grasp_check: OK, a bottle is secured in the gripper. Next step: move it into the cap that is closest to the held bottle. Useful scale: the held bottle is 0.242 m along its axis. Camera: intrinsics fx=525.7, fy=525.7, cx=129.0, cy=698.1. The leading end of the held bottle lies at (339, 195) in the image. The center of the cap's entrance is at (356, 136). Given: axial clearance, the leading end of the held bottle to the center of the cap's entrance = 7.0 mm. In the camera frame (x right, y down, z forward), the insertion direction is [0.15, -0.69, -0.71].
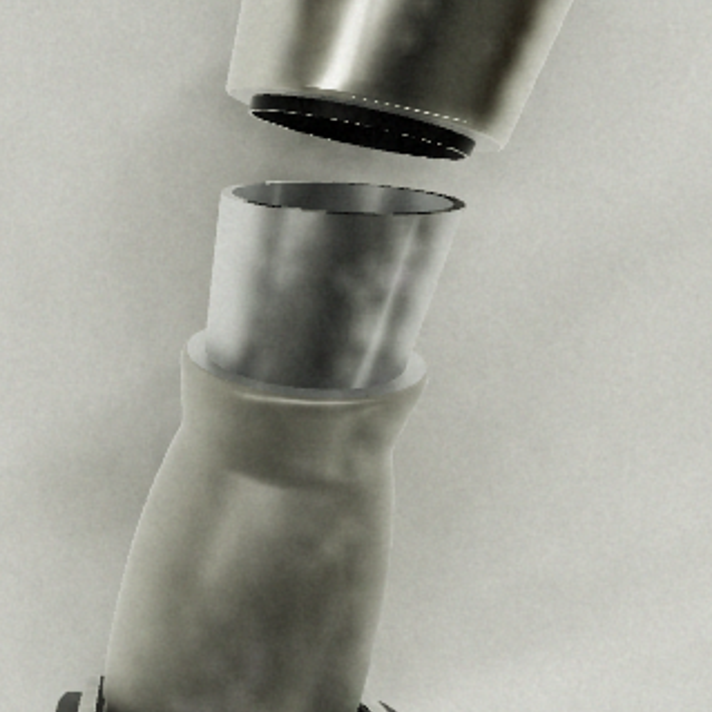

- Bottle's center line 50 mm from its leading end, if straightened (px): (231, 532)
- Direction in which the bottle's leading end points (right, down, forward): [0.01, -0.65, -0.76]
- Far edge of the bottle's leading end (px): (342, 182)
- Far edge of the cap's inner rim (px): (353, 144)
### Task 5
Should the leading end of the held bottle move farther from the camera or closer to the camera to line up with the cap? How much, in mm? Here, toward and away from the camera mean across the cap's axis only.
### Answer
Can't tell exactly from this view: somewhere between 10.0 mm farther and 25.0 mm farther. I'd look again from closer, or from another side.
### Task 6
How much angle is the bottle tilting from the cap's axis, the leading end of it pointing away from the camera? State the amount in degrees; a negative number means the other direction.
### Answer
-6
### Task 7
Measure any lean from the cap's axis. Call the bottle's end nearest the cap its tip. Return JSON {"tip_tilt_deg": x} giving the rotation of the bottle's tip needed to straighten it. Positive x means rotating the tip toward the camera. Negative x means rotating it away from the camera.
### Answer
{"tip_tilt_deg": -6}
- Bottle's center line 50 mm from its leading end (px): (262, 526)
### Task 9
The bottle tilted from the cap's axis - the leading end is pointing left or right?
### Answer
Left
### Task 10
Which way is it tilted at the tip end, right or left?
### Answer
left
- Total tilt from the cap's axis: 9 degrees
